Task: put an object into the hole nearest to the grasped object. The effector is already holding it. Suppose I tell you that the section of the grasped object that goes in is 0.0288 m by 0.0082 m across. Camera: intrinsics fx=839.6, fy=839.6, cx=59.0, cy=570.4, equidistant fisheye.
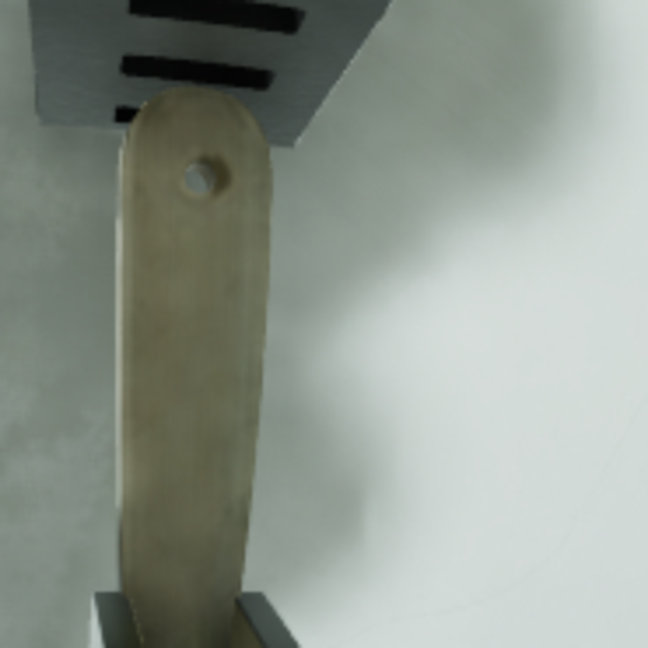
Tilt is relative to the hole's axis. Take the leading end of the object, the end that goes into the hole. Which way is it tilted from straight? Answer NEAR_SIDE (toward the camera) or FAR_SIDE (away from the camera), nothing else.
NEAR_SIDE
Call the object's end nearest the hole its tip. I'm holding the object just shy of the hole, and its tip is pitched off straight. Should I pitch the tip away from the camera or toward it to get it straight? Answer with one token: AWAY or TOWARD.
AWAY
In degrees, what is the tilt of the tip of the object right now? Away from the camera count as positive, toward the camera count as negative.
-11°
